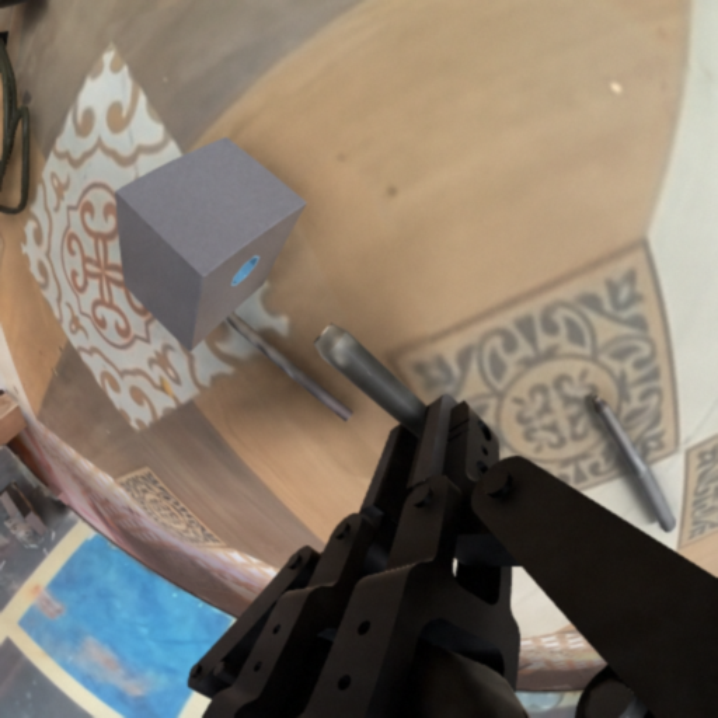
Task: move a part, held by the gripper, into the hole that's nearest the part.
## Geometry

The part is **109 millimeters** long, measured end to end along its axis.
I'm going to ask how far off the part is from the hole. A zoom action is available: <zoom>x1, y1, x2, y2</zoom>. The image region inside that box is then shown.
<zoom>190, 180, 470, 460</zoom>
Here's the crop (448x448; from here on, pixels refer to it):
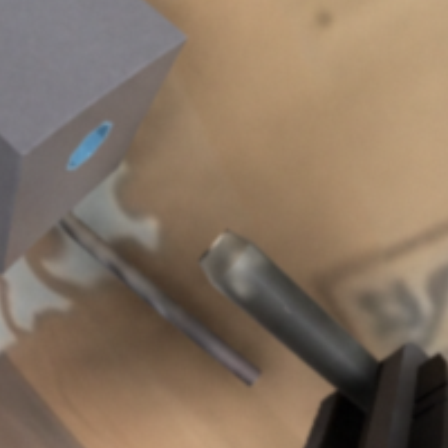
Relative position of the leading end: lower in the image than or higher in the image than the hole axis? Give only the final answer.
Higher
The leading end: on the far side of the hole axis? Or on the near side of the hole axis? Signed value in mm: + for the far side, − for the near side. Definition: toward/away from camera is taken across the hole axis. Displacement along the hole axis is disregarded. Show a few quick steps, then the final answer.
Leading end at (213, 245), hole at (89, 146)
Gap along the axis ≈ 30.9 mm
Pushed straight in, it lands at (86, 130)
Its miss has a component of 13.2 px to the near side
Scale that way ≈ 1.37 px/mm
Offset = 13.2 / 1.37 = 9.6 mm
Answer: -9.6
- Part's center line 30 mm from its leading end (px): (333, 353)
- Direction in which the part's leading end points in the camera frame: [-0.73, -0.66, -0.20]
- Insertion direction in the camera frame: [-0.73, -0.66, -0.15]
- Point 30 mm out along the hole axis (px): (202, 248)
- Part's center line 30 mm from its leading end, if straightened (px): (335, 355)
